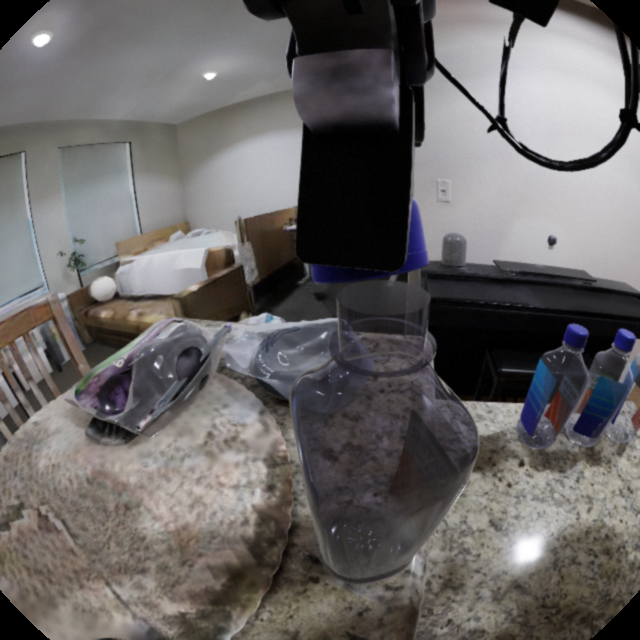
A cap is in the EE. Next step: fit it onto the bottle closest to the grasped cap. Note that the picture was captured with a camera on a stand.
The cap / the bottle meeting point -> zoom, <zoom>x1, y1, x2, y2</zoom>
<zoom>230, 170, 450, 390</zoom>
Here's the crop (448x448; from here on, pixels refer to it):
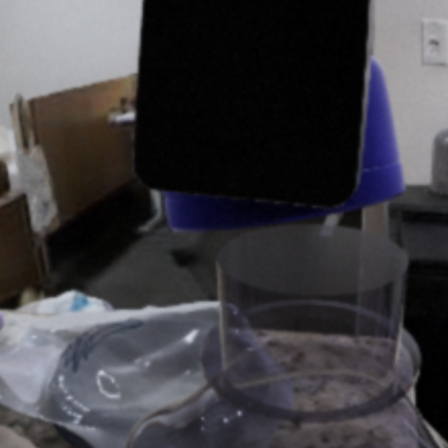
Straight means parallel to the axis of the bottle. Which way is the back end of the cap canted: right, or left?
It's canted left.
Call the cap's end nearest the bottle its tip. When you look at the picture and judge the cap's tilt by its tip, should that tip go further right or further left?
The tip should go further left.
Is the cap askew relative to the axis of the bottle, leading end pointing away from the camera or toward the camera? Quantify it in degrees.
Toward, 10.8°
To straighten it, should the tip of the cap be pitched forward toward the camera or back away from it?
The tip should be pitched back away from the camera.
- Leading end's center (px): (287, 207)
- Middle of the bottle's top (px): (312, 254)
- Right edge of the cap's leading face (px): (404, 190)
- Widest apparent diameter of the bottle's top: 192 px
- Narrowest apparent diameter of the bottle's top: 71 px
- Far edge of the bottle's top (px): (311, 224)
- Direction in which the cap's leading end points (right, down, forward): [0.19, 0.96, 0.23]
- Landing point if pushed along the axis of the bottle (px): (287, 253)
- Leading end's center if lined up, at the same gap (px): (313, 208)
